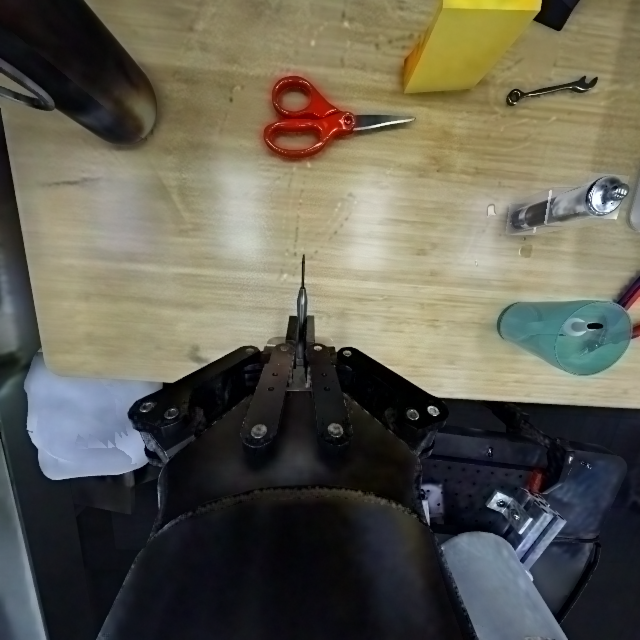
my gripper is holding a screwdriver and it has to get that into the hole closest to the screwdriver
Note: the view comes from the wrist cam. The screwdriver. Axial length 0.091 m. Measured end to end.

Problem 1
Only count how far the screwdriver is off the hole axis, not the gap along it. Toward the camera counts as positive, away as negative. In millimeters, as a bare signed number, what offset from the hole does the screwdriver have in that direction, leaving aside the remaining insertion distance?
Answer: -3.1
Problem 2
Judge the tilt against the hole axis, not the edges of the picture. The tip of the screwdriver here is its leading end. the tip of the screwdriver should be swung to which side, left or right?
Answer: right
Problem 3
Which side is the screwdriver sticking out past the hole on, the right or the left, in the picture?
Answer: left
